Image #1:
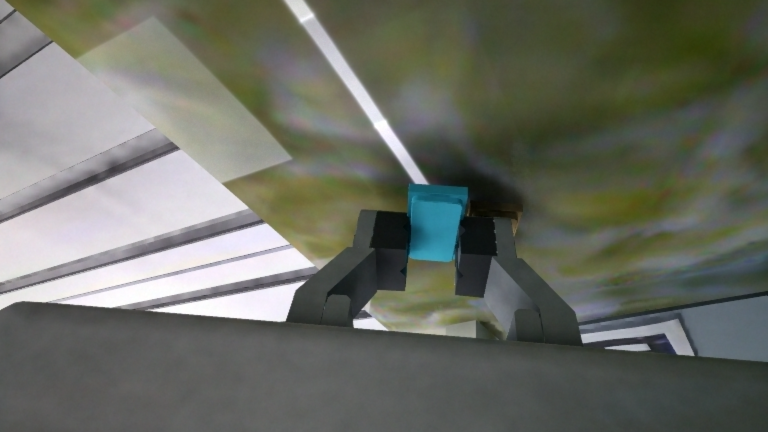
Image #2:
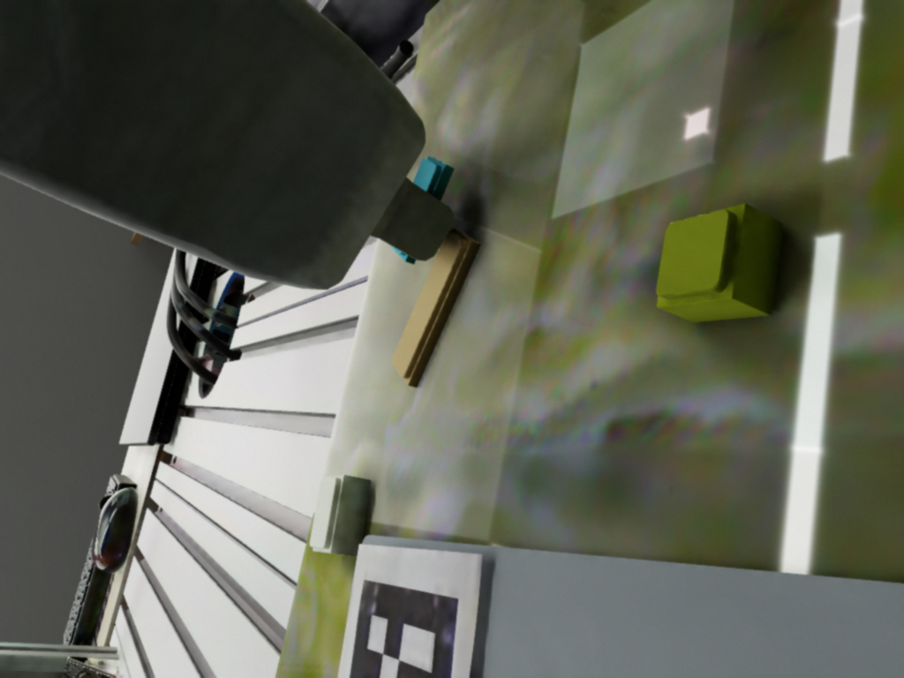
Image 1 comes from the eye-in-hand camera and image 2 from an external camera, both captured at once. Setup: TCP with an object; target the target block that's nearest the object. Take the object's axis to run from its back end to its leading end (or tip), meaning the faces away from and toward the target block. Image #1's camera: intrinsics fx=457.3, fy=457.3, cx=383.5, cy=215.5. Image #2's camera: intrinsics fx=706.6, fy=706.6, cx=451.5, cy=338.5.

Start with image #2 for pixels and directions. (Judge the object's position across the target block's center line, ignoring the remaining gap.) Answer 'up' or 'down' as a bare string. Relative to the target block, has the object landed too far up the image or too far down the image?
up

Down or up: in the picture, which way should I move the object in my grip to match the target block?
down

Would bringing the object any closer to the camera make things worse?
No

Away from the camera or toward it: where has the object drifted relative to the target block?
Away from it
